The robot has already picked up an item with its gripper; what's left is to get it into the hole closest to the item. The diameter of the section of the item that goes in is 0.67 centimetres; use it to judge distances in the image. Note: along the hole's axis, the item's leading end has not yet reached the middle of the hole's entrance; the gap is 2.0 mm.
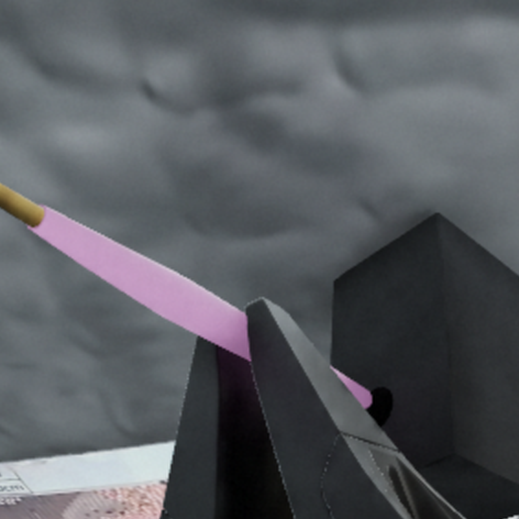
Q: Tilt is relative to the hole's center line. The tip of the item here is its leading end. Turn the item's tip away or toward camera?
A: toward

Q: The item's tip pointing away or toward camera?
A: away

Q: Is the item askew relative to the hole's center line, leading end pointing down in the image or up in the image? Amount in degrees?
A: 0°

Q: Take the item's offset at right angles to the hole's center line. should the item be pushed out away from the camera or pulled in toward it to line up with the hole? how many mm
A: pulled in toward the camera, 3.6 mm

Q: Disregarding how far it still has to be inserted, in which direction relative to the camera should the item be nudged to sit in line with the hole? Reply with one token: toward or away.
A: toward

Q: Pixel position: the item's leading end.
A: (363, 399)

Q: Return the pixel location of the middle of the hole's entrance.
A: (375, 409)

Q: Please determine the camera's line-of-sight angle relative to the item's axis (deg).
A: 25°

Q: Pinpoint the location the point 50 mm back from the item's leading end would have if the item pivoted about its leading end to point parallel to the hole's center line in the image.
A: (198, 310)

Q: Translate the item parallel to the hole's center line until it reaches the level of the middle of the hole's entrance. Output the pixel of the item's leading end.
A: (368, 402)

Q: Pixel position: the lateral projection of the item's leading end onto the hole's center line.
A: (369, 406)
